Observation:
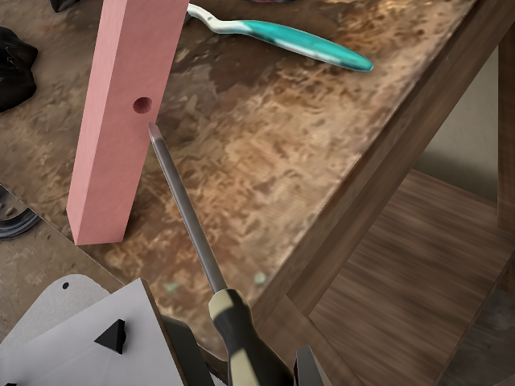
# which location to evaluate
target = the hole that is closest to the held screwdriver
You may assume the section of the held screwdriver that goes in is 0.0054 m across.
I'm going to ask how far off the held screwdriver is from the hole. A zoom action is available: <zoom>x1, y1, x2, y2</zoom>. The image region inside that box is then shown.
<zoom>110, 90, 210, 190</zoom>
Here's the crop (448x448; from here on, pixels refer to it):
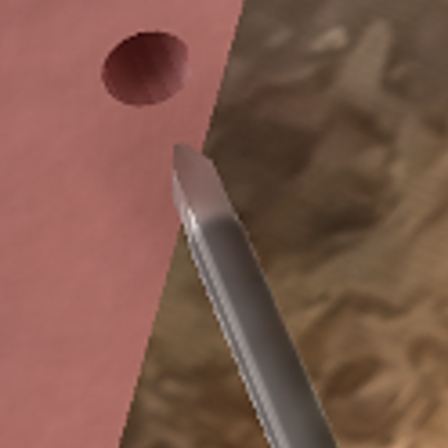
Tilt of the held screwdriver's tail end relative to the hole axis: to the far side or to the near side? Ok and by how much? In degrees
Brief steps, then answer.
Leading end at (178, 146)
30 mm back along its center line: (267, 358)
If it were straight, that would be at (270, 351)
The difference has a component of 5.4 px to the far side
At about 7.86 px/mm, that's 5.4 / 7.86 = 0.7 mm
Its tail end leans asin(0.7 / 30) = 1° that way, so its leading end points to the near side
Answer: 1 degree to the far side
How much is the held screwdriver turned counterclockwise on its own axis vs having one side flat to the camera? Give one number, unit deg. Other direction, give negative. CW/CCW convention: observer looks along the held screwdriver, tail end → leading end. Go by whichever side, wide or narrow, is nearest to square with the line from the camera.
-17
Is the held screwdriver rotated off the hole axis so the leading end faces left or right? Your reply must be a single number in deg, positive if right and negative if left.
1
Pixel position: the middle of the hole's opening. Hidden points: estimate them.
(147, 69)
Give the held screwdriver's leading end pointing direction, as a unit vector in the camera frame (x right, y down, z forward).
[-0.38, -0.71, 0.60]
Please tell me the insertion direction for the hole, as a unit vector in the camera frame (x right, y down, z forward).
[-0.39, -0.69, 0.61]
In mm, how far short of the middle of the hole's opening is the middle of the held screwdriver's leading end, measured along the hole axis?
8.5 mm
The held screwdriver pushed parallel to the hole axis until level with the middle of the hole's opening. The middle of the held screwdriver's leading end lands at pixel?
(154, 94)
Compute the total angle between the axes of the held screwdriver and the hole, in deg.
2
